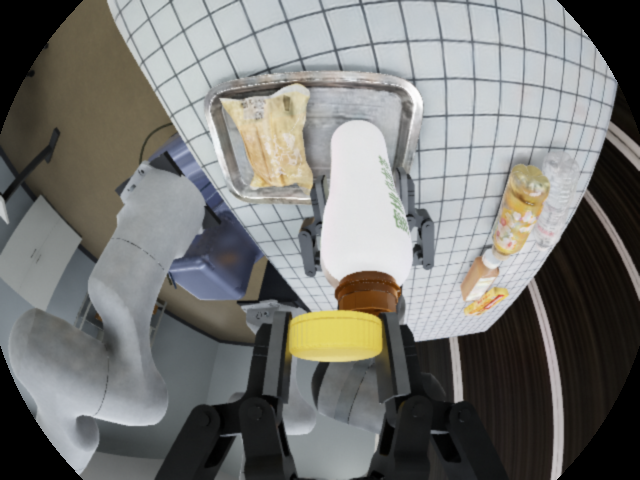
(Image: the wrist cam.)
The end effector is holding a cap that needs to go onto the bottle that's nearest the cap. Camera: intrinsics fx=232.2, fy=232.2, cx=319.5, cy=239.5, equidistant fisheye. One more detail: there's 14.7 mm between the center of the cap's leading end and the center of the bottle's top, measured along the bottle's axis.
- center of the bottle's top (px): (368, 318)
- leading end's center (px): (335, 325)
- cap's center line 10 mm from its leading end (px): (335, 347)
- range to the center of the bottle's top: 13.7 cm
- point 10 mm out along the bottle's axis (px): (368, 335)
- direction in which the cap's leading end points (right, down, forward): [0.03, -0.79, 0.61]
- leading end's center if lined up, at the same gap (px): (367, 342)
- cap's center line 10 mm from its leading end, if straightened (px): (334, 347)
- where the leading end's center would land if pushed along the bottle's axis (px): (337, 295)

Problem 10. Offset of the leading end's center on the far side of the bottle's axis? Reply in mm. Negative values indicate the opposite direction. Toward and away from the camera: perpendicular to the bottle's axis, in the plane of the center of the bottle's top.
-30.9

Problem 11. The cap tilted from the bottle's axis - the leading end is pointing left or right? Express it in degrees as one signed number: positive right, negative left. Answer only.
-3

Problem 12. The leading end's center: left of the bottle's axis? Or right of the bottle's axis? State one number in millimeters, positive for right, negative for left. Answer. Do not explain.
-16.0
